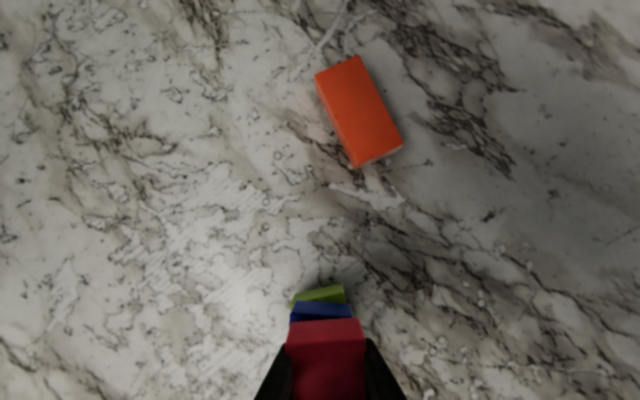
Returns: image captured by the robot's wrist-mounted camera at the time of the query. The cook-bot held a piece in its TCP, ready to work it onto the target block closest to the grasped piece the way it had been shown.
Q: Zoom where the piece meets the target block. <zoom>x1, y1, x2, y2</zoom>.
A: <zoom>250, 230, 420, 400</zoom>
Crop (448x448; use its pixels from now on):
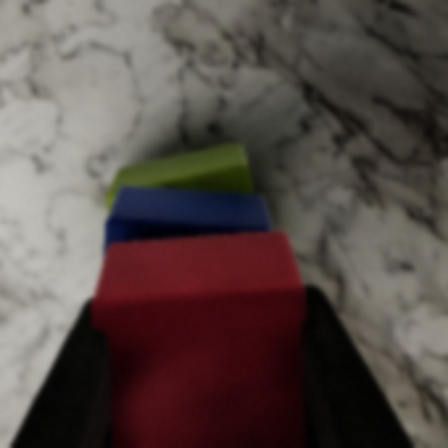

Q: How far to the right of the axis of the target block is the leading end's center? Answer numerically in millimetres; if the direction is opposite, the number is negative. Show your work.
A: Leading end at (204, 323), target block at (185, 313)
Gap along the axis ≈ 2.8 mm
Pushed straight on, it lands at (204, 312)
Its miss has a component of 19.1 px to the right
Scale that way ≈ 5.8 px/mm
Offset = 19.1 / 5.8 = 3.3 mm
Answer: 3.3

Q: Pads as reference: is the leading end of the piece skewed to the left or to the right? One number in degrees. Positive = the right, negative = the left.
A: 0

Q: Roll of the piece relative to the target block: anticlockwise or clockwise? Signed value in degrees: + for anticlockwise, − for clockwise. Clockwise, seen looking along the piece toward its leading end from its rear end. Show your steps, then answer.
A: Across its leading end, its midline runs from (114, 329) to (295, 316)
Matched to the target block, that would run from (114, 317) to (295, 329)
So it's rolled about 8° anticlockwise
Answer: 8

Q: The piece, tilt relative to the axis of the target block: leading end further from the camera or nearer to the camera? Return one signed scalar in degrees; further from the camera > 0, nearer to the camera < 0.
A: -3

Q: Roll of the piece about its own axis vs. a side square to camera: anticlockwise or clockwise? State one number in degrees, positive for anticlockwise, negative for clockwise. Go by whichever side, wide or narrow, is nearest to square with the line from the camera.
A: 4

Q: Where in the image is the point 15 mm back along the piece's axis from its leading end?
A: (206, 399)

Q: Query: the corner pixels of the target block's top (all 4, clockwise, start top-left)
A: (103, 218), (276, 230), (269, 412), (93, 397)

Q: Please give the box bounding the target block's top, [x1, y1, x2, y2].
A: [93, 218, 276, 412]

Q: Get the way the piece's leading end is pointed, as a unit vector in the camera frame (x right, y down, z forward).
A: [0.02, 0.02, 1.00]

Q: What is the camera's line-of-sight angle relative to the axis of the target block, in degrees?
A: 31°

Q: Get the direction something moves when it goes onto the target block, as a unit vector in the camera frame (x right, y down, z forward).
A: [0.04, 0.08, 1.00]
